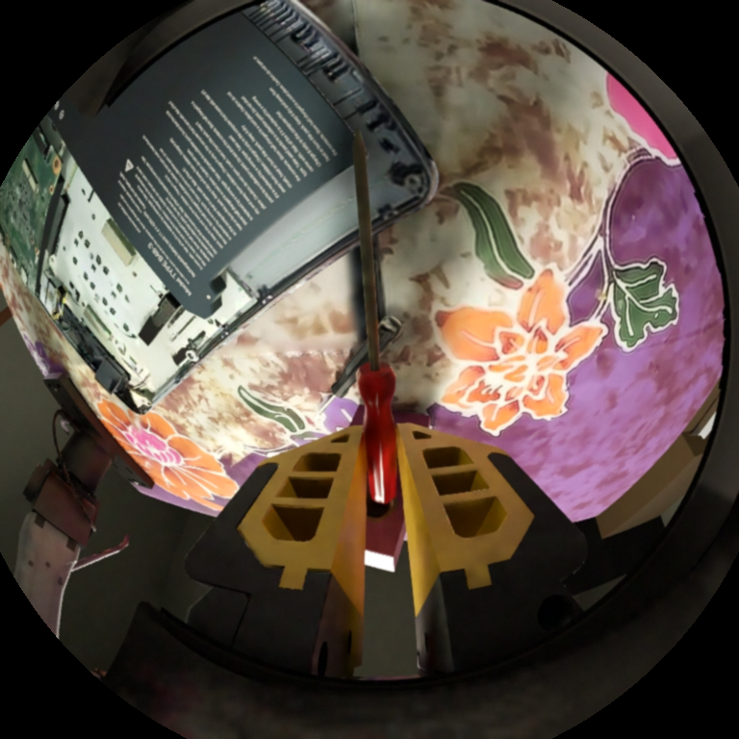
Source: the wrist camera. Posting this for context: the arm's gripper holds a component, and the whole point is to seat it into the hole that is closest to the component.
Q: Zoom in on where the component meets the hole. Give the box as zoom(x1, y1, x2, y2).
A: zoom(310, 410, 450, 550)
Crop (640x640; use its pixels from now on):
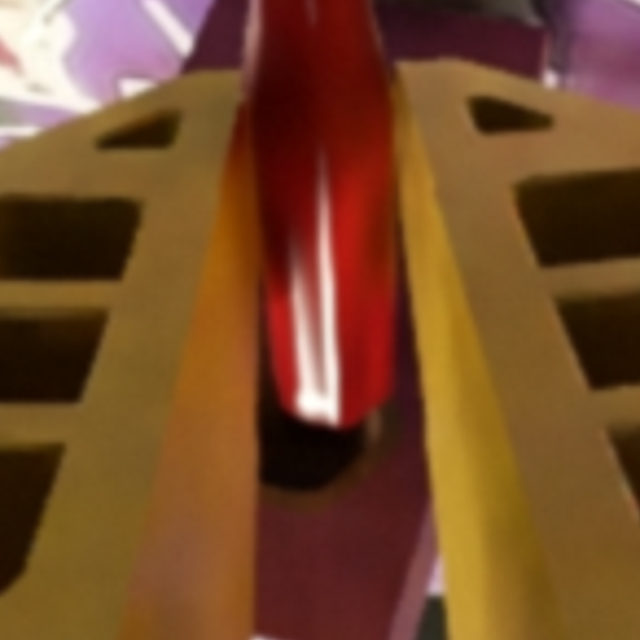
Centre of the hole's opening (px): (294, 413)
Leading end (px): (335, 395)
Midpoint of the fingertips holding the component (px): (319, 117)
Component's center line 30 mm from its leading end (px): (320, 155)
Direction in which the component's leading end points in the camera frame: [0.07, 0.87, 0.49]
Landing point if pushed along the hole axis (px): (339, 433)
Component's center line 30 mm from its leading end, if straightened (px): (314, 207)
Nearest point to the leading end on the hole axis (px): (287, 374)

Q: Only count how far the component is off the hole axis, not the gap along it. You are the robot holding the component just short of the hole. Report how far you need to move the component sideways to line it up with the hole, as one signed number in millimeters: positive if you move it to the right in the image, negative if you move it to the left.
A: -3.9 mm

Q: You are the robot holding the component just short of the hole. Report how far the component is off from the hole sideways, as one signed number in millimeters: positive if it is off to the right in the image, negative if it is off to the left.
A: +3.9 mm

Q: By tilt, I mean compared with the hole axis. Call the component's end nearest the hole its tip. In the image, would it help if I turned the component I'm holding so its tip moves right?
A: Yes

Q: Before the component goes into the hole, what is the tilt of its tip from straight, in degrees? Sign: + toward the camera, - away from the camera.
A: +9°

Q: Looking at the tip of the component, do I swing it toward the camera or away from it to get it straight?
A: Away

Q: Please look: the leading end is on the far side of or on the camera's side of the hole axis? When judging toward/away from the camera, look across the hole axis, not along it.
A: Camera's side

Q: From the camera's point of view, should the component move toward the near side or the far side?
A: Toward the far side.
